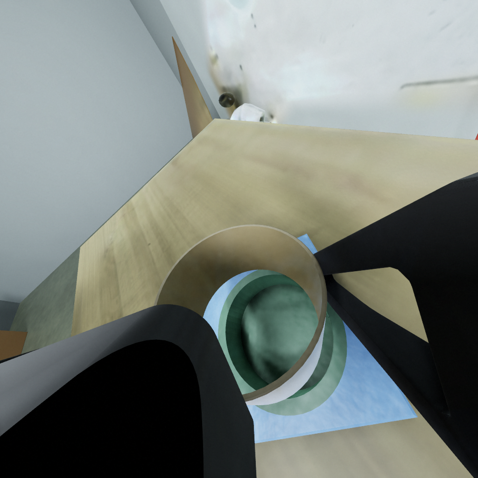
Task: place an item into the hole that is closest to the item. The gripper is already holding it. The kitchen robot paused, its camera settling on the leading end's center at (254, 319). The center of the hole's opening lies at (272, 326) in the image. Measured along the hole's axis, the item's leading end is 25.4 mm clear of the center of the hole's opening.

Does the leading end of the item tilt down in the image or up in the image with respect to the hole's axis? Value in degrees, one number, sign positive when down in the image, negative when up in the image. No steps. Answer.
13
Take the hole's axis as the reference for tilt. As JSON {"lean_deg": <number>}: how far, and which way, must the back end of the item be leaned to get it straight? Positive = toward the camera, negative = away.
{"lean_deg": -4}
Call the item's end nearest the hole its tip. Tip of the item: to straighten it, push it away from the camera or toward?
Toward
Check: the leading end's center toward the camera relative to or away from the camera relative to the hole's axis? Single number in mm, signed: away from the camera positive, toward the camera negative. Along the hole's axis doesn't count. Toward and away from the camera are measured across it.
4
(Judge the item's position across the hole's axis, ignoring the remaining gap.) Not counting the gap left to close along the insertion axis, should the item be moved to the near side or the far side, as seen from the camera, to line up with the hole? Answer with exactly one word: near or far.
near
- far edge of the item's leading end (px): (207, 301)
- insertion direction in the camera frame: [0.45, 0.49, 0.75]
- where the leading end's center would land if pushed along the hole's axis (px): (267, 324)
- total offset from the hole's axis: 4 mm
